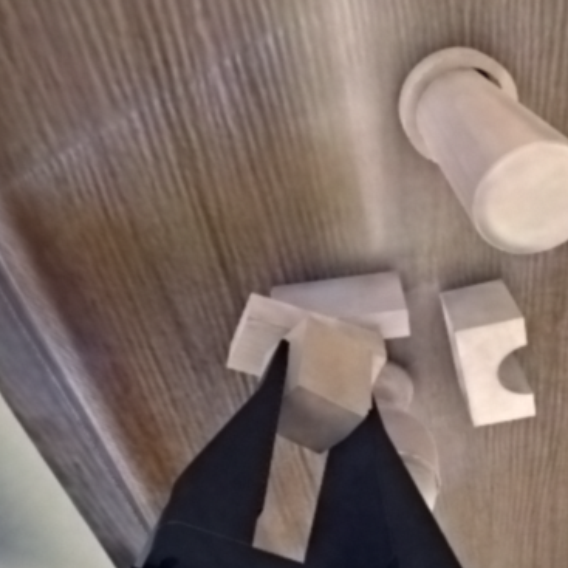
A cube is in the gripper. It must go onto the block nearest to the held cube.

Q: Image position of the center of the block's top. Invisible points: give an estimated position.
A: (307, 363)

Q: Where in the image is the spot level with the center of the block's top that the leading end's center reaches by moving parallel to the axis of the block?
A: (317, 337)

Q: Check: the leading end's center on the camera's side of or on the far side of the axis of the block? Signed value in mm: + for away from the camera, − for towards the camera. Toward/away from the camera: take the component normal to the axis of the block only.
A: -14

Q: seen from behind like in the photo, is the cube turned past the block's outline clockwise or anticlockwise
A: clockwise

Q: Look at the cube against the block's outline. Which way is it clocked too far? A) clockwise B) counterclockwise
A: A

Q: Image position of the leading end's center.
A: (317, 351)

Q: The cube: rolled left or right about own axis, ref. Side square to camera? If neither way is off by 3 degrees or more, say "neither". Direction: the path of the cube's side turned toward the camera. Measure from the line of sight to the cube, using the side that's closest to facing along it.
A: right

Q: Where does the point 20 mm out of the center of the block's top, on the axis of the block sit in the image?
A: (307, 401)

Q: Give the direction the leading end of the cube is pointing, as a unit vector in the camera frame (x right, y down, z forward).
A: [0.13, -0.57, 0.81]

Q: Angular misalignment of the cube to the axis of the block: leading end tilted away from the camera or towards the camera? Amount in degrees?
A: towards, 6 degrees

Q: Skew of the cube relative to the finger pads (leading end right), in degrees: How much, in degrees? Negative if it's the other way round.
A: 1

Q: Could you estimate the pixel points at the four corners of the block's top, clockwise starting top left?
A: (247, 315), (390, 358), (361, 406), (225, 367)

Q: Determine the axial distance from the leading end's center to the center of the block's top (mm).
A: 9 mm

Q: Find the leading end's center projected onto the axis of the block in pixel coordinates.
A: (307, 378)

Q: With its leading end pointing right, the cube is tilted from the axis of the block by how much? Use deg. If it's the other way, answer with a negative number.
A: 7

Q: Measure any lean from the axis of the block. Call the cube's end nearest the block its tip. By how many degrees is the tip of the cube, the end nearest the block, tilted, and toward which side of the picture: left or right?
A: 7° to the right

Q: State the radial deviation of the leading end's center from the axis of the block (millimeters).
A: 14 mm
